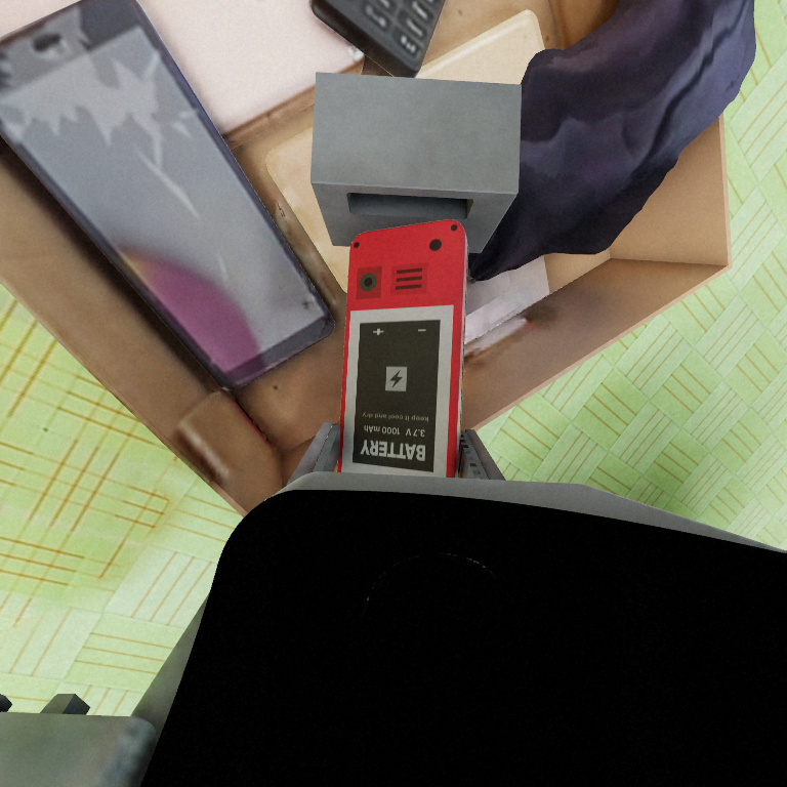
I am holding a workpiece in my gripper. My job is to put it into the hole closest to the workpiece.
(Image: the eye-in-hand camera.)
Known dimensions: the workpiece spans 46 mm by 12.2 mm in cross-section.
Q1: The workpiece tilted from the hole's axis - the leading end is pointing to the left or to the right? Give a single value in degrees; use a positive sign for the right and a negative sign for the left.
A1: 1

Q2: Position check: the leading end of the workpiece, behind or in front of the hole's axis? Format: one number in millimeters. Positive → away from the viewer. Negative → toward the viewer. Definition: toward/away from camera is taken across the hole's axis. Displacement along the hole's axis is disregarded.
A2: 4.2

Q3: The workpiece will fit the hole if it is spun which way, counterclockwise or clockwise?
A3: clockwise

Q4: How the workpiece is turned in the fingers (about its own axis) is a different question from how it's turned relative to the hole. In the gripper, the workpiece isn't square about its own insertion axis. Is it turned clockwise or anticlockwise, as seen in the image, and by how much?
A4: anticlockwise, 20°

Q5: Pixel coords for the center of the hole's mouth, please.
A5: (409, 206)

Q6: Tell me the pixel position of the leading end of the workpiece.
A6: (408, 232)

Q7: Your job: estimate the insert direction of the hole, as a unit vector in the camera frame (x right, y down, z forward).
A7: [0.04, -1.00, 0.03]

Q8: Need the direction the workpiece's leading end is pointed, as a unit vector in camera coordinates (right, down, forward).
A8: [0.05, -1.00, 0.04]

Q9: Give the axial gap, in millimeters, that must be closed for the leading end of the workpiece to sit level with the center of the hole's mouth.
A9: 7.8 mm

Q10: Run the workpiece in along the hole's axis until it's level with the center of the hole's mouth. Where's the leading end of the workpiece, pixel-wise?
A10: (409, 213)

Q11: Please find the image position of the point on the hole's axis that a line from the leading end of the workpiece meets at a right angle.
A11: (408, 226)
